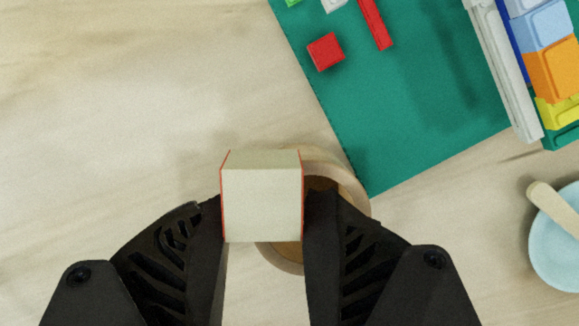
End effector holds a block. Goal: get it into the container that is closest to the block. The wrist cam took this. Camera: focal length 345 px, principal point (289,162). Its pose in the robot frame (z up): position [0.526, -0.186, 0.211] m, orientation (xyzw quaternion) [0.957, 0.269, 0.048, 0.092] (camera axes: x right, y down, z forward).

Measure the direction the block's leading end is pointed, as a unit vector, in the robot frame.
[-0.04, 0.08, -1.00]

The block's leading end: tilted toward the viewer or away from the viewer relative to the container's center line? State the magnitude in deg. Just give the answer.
5 degrees toward

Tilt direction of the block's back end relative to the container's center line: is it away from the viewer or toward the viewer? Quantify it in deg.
5 degrees away

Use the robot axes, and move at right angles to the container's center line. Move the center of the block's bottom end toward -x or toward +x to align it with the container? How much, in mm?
29.0 mm +x

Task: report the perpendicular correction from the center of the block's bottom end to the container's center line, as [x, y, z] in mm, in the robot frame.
[29.0, -6.5, 0.0]

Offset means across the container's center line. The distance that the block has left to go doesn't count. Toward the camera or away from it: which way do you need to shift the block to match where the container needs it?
Away

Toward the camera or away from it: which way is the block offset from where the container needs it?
Toward
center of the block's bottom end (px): (264,180)
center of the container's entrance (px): (310,221)
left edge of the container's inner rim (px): (263,227)
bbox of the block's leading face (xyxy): [229, 148, 298, 210]
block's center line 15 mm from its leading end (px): (263,192)
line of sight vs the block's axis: 20 degrees
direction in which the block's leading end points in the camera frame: [-0.04, -0.29, 0.96]
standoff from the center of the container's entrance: 3.1 mm
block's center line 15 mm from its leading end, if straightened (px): (263,189)
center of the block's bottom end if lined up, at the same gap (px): (311,223)
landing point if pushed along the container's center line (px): (265,178)
